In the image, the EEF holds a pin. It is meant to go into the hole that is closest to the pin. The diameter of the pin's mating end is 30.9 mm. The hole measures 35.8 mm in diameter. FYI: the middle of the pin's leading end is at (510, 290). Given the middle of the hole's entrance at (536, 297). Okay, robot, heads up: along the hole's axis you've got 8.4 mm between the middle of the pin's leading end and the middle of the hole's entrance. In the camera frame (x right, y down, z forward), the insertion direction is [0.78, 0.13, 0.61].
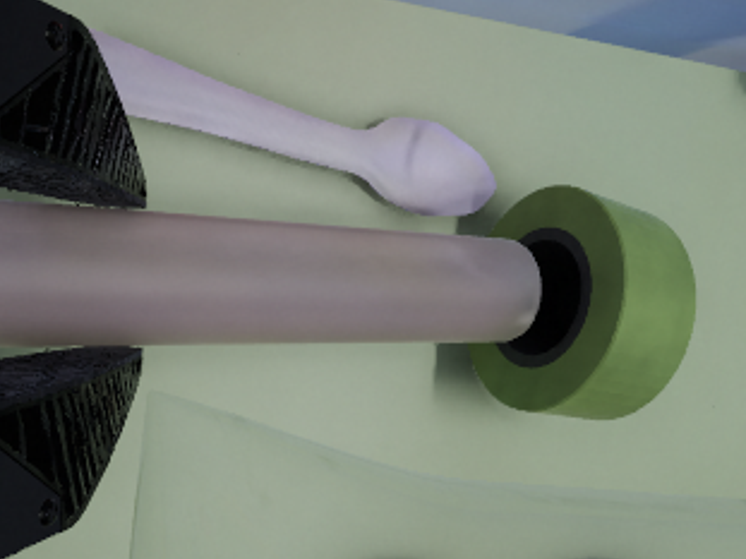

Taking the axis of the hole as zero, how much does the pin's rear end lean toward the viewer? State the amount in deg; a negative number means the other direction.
0

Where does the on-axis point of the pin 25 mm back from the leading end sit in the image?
(441, 288)

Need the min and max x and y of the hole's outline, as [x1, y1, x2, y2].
[497, 240, 581, 355]

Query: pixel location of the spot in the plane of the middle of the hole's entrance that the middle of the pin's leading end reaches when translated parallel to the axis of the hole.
(530, 295)

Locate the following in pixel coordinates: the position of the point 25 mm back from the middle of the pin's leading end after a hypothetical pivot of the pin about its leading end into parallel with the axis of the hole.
(443, 274)
